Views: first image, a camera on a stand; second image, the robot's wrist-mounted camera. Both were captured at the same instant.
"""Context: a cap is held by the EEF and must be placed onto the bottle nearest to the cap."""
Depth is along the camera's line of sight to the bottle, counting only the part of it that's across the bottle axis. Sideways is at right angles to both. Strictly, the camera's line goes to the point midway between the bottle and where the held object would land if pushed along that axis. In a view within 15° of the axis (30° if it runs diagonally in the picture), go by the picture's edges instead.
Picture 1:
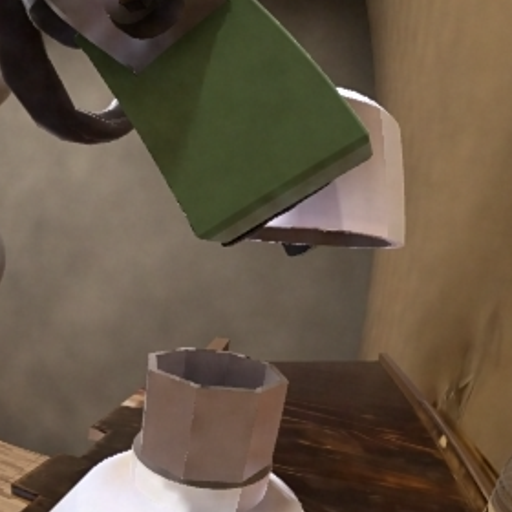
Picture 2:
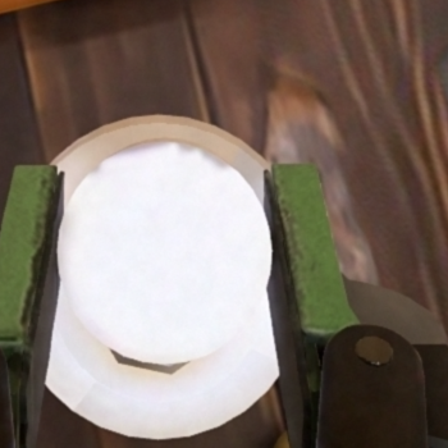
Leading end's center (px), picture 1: (304, 238)
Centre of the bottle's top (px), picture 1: (216, 366)
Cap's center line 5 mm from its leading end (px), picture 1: (304, 207)
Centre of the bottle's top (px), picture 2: (157, 300)
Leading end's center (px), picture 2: (166, 234)
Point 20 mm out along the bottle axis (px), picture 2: (156, 315)
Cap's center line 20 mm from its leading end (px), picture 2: (163, 252)
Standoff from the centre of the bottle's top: 25.2 mm
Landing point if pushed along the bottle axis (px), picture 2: (165, 226)
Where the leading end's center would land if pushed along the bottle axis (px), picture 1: (284, 387)

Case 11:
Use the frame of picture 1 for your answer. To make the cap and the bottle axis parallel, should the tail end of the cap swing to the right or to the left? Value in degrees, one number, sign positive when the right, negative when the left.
+4

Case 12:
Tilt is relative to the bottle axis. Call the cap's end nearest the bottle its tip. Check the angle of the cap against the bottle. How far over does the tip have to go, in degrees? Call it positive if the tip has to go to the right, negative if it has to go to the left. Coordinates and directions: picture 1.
-4°

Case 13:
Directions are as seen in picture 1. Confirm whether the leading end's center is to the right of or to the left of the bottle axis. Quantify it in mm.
Right, 12.9 mm

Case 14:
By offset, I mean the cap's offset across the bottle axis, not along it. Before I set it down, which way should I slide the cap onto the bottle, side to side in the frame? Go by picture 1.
Left

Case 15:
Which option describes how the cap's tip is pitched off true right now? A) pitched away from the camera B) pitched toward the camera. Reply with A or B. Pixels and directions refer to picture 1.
B

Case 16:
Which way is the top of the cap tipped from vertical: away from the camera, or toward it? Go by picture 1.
away

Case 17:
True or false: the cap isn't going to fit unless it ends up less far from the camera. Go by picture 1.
False

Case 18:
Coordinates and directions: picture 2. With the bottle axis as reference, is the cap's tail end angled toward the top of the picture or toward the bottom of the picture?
Down
